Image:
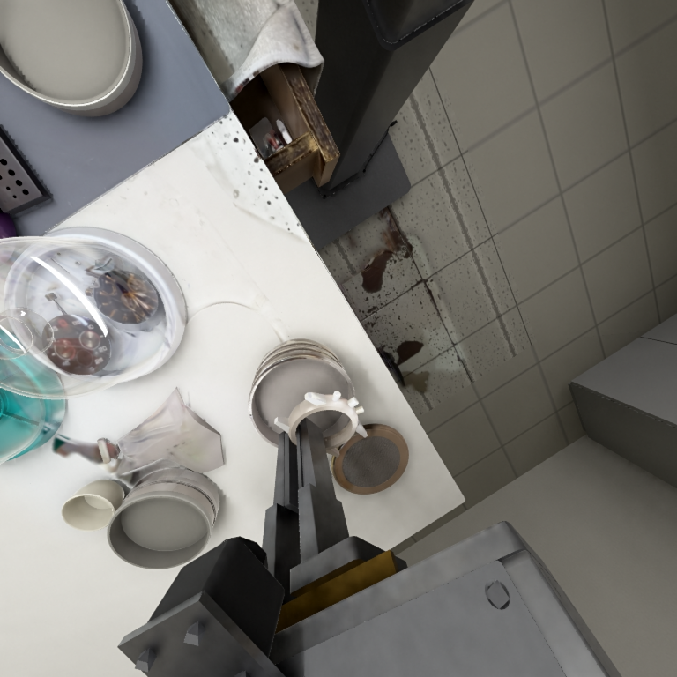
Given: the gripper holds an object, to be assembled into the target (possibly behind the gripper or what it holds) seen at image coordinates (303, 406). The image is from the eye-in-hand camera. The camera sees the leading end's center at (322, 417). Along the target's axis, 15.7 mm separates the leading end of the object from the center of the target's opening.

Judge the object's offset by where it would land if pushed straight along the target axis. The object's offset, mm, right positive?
10.2 mm
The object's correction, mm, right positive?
-10.2 mm
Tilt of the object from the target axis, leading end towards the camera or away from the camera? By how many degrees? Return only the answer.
Towards, 17°
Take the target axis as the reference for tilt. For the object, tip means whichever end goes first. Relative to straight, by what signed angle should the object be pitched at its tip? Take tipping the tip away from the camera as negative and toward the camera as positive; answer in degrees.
-17°
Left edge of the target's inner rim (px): (251, 414)
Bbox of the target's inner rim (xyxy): [251, 358, 352, 449]
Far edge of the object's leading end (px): (324, 439)
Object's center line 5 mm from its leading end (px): (323, 424)
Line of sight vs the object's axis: 49°
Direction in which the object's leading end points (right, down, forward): [-0.19, -0.53, 0.83]
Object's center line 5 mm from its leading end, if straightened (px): (323, 422)
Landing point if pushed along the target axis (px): (319, 404)
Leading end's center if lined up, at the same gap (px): (304, 419)
